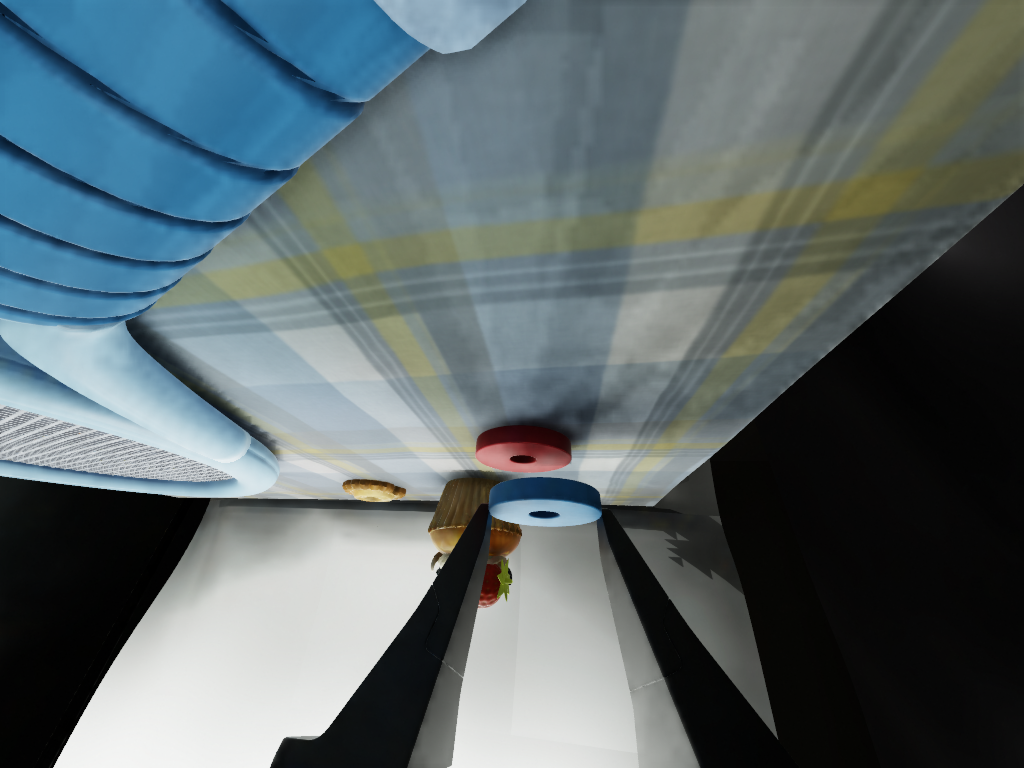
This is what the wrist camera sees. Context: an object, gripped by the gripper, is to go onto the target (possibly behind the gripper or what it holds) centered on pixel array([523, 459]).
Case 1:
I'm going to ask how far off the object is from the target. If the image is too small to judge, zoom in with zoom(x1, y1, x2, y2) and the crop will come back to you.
zoom(440, 360, 670, 590)
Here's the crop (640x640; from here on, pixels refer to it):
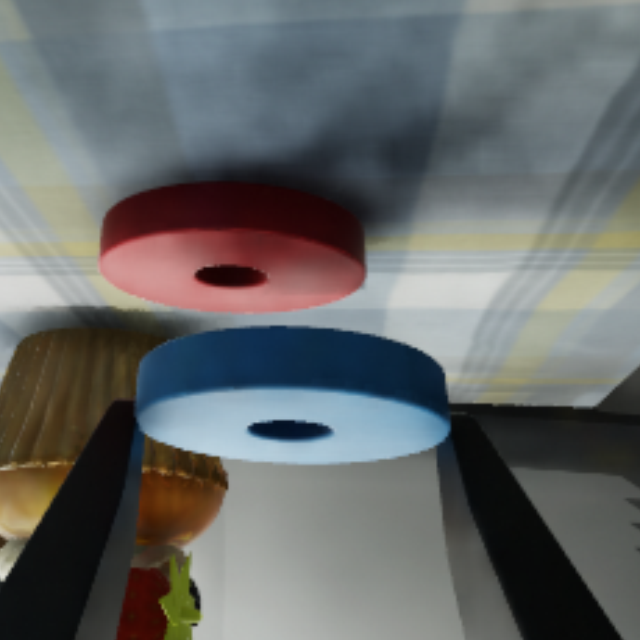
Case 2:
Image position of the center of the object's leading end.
x=289, y=374
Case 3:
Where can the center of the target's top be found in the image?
x=231, y=277
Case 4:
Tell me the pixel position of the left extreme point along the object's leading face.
x=139, y=369
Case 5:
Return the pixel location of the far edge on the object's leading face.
x=285, y=412
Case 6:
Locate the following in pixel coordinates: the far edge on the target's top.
x=233, y=314
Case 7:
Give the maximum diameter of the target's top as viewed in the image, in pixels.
271 px
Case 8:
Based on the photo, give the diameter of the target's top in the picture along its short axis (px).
83 px
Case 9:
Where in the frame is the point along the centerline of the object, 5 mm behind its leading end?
x=289, y=410
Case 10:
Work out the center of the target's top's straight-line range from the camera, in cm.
14.9 cm
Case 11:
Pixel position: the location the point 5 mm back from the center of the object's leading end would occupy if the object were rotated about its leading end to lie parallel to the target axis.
x=289, y=411
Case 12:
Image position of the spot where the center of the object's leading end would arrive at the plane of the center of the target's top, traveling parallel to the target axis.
x=289, y=263
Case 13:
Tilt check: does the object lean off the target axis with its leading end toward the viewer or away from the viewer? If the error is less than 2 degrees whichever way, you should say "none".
Away
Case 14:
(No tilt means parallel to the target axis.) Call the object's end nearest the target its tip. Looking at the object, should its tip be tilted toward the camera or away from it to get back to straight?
toward
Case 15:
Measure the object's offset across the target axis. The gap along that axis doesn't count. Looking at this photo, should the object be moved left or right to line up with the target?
It should be moved left.
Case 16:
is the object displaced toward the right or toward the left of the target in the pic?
toward the right
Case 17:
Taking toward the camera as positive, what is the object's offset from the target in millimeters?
8.4 mm
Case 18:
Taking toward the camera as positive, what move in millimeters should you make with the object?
-8.4 mm
